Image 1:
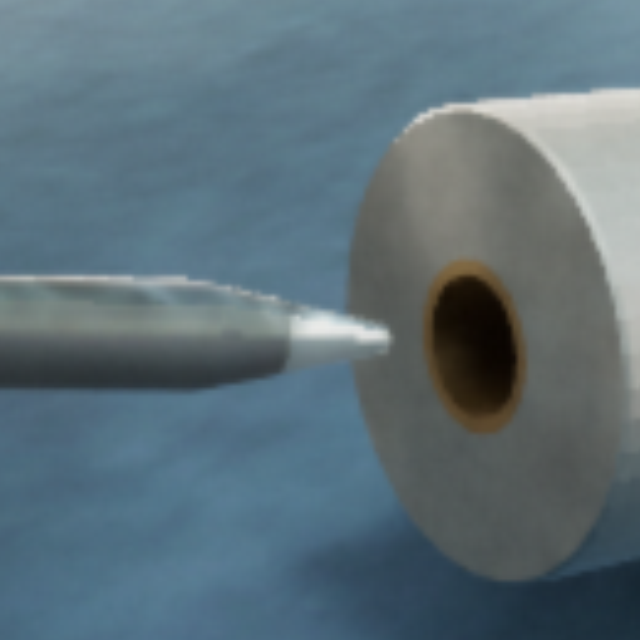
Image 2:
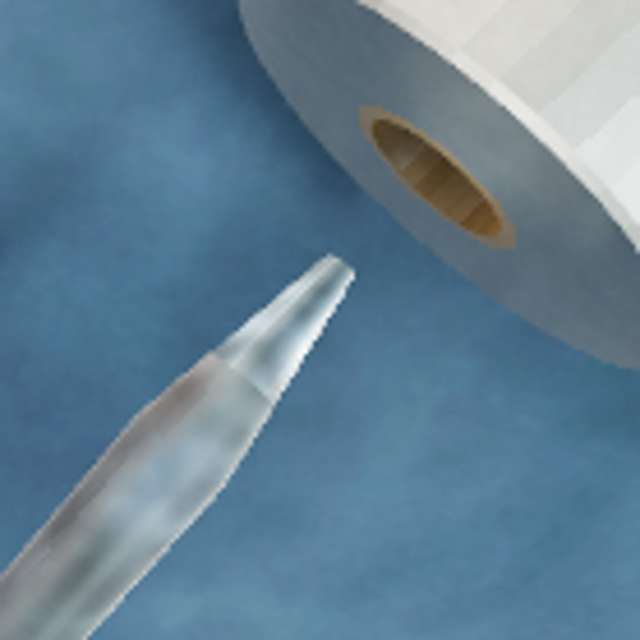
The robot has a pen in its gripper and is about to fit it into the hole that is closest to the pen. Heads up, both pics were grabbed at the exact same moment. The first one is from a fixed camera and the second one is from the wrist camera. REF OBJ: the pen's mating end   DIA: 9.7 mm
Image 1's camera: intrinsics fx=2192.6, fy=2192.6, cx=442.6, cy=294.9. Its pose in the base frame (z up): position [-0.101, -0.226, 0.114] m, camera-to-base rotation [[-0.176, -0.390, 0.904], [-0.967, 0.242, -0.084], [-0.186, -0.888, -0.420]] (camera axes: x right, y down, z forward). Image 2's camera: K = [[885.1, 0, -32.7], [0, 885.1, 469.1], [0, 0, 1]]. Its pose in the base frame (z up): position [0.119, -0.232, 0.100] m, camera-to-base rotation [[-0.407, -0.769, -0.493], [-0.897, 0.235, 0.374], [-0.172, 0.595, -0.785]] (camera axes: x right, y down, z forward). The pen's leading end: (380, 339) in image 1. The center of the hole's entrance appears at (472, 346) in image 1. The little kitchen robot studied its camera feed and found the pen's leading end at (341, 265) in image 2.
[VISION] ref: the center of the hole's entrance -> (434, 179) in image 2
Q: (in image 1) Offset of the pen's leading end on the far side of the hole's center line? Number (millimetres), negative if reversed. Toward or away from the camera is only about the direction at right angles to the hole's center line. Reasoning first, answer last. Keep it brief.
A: Image 1: leading end at (380, 339), hole at (472, 346)
Image 2: leading end at (341, 265), hole at (434, 179)
Let g be the gap along the axis, d the offset away from image 1's camera, and s the offset downward in image 1
s ≈ -2.1 mm
In image 1 it looks 8.3 mm out along the axis: 0.83 g + 0.56 d = 8.3
In image 2 it looks -0.1 mm across the axis (down is positive): -1.0 d - 0.08 s = -0.1
Solving: g = 9.8 mm, d = 0.3 mm
So: 0.3
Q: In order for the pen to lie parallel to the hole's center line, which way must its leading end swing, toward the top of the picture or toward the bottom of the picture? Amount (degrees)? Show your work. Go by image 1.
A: Leading end at (380, 339)
30 mm back along its center line: (97, 334)
If it were straight, that would be at (87, 385)
The difference has a component of 48.1 px toward the top of the picture
At about 11.74 px/mm, that's 48.1 / 11.74 = 4.1 mm
Its rear end leans asin(4.1 / 30) = 8° that way, so its leading end points toward the bottom of the picture
So: 8° up
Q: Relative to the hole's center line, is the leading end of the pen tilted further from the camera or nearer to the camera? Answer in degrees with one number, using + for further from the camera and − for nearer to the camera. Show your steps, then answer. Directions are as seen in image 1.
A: If it were straight, the pen would be seen about 58° from end-on
It's seen about 53° from end-on
Its rear end leans 58 - 53 = 5° nearer to the camera, so its leading end points further from the camera
So: 5
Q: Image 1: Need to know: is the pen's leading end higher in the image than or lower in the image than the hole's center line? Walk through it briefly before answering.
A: Leading end at (380, 339), hole at (472, 346)
Gap along the axis ≈ 9.9 mm
Pushed straight in, it lands at (467, 325)
Its miss has a component of 21.9 px toward the top of the picture
Scale that way ≈ 10.46 px/mm
Offset = 21.9 / 10.46 = 2.1 mm
So: Higher
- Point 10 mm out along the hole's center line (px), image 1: (385, 361)
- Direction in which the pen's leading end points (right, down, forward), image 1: [0.78, 0.03, 0.62]
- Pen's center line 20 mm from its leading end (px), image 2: (183, 446)
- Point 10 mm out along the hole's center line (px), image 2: (339, 269)
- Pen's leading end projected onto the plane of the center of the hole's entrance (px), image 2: (438, 173)
